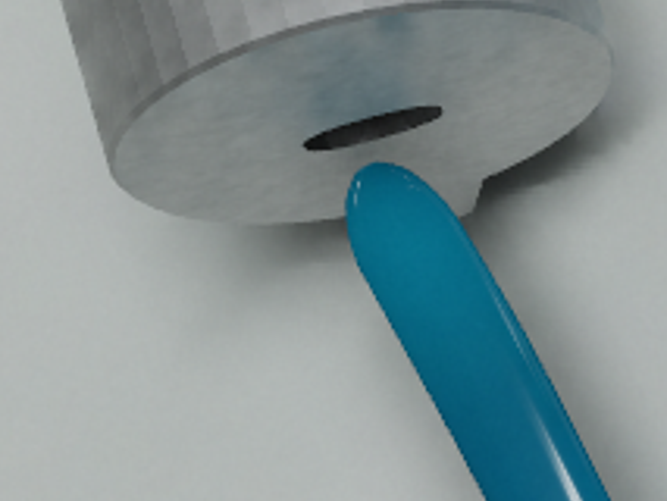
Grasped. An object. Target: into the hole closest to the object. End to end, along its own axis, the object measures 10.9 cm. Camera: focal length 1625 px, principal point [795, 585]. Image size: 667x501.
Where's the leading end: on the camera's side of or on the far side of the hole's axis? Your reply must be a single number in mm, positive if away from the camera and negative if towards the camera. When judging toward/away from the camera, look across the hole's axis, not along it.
4.6
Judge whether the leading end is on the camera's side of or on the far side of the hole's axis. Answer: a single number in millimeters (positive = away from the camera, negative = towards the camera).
4.6
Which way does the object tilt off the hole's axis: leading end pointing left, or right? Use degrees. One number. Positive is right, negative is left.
-11.6
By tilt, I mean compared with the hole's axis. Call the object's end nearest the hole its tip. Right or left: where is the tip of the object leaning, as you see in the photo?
left
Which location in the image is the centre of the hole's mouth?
[373, 128]
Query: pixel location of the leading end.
[368, 168]
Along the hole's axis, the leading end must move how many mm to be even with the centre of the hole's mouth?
2.3 mm
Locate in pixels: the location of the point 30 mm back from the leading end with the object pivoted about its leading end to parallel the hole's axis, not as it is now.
[447, 439]
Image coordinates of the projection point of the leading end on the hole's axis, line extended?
[379, 149]
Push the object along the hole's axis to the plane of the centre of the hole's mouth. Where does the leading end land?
[362, 148]
